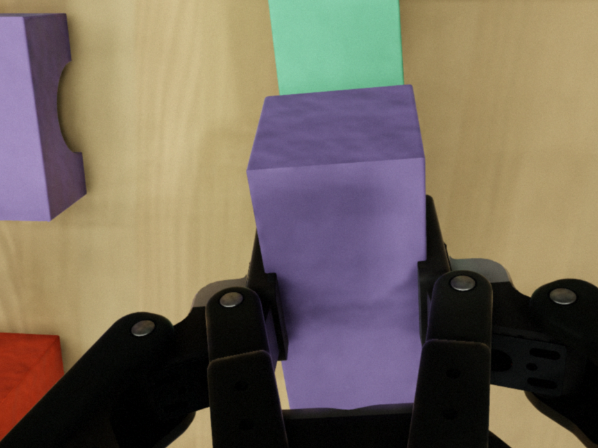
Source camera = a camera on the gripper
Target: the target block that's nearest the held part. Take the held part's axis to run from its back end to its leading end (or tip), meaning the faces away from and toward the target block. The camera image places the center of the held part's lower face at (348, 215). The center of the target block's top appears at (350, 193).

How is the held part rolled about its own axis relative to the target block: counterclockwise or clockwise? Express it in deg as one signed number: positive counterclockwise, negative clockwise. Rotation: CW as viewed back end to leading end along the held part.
-1
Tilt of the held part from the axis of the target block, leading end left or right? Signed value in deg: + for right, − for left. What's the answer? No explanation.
-2
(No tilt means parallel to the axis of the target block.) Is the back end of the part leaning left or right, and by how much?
Right, 2°
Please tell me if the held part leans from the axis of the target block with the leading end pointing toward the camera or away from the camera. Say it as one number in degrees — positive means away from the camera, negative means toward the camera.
-15
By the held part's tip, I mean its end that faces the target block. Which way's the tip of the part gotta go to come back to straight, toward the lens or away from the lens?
Away
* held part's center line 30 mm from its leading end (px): (348, 283)
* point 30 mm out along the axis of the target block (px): (348, 224)
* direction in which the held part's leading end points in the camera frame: [0.07, -0.58, 0.81]
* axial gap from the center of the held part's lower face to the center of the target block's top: 21.6 mm
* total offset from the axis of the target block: 0.1 mm
